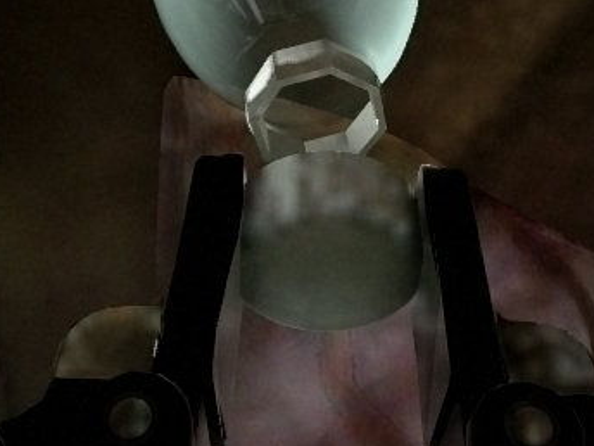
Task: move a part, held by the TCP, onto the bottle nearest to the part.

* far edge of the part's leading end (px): (338, 278)
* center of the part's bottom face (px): (326, 219)
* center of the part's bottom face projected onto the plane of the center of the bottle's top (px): (310, 135)

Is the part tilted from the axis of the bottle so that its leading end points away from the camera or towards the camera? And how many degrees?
away, 1 deg

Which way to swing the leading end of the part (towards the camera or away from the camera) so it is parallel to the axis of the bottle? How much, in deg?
towards, 1 deg

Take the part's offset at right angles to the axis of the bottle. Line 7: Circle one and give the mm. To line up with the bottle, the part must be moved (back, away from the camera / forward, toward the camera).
Forward, toward the camera, 1.8 mm

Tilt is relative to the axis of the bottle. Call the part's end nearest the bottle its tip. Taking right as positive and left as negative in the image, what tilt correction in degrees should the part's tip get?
-7°

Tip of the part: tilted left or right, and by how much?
Right by 7°
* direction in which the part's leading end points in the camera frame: [-0.01, -0.73, 0.69]
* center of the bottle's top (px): (319, 125)
